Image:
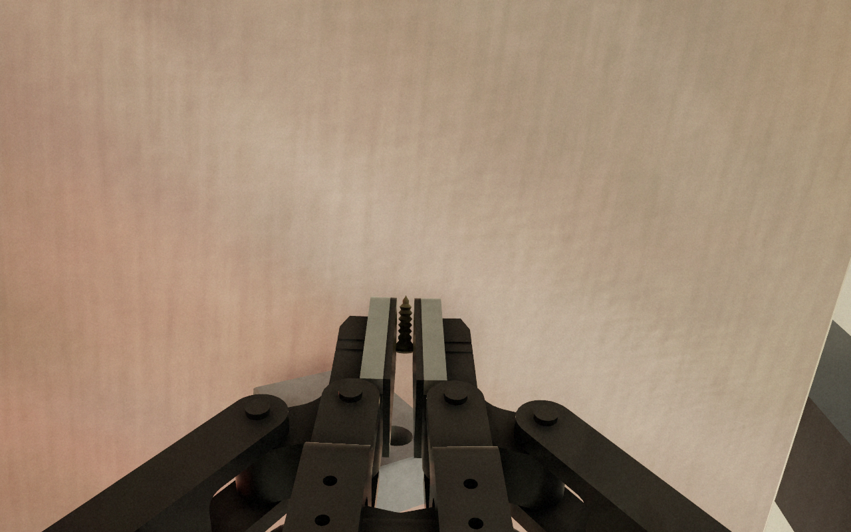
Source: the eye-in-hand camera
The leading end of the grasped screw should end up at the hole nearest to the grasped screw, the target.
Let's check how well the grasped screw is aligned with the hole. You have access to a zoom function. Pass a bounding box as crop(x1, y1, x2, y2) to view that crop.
crop(280, 250, 520, 490)
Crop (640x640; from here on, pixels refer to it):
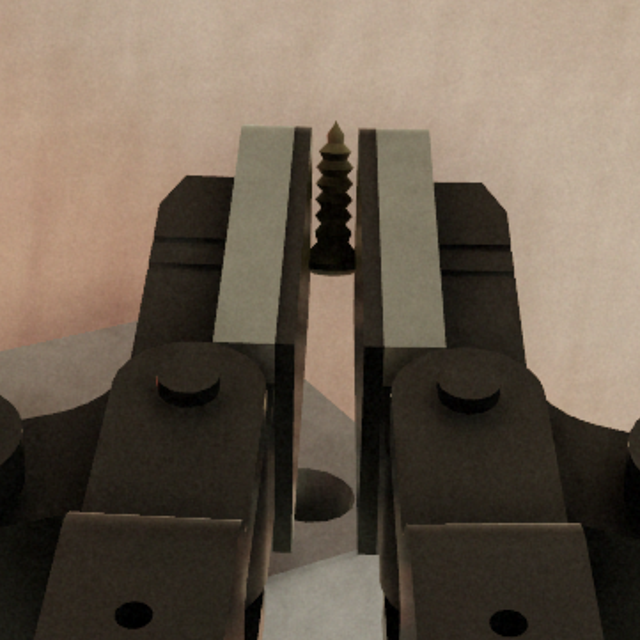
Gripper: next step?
Tilt the grasped screw's rear end 4.4 degrees right and 15.2 degrees towards the camera, pivoting on its leading end. Shift the grasped screw 2 mm towards the camera. Then guide it straight in.
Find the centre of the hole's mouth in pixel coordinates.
[306, 494]
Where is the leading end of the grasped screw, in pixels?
[332, 272]
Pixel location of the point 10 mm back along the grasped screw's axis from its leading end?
[334, 171]
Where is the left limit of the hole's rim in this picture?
[257, 489]
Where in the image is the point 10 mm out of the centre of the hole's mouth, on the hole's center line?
[315, 408]
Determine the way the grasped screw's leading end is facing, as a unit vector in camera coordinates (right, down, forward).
[-0.03, 0.99, 0.10]
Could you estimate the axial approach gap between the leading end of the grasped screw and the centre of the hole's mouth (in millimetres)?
24
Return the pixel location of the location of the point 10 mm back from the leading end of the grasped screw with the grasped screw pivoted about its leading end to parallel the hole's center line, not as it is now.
[341, 179]
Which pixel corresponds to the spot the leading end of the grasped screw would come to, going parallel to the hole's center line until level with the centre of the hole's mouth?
[309, 484]
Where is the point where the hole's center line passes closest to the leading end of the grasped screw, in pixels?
[328, 281]
